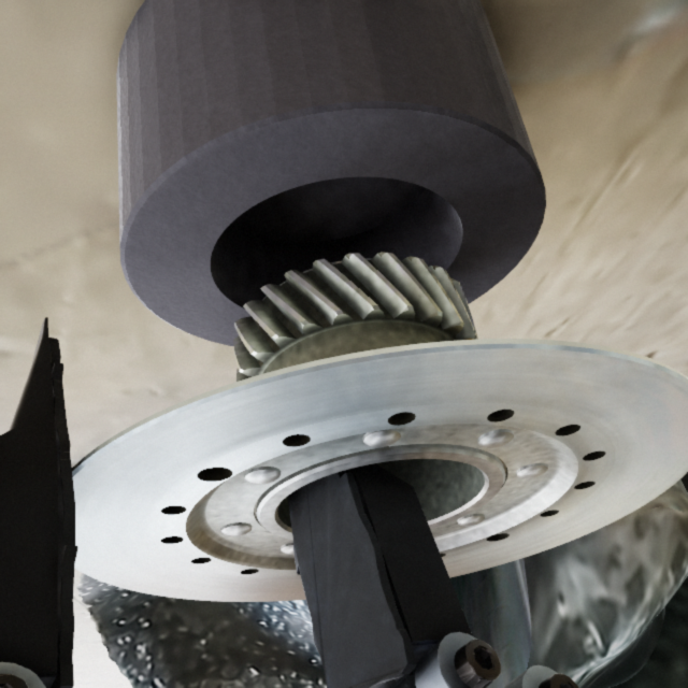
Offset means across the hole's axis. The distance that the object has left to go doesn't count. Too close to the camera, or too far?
Too far.
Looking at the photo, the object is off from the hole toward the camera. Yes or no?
No
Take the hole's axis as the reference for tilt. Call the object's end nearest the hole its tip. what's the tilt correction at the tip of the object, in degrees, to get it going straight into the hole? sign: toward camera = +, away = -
+6°
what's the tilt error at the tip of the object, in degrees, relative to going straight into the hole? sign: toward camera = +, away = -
-6°
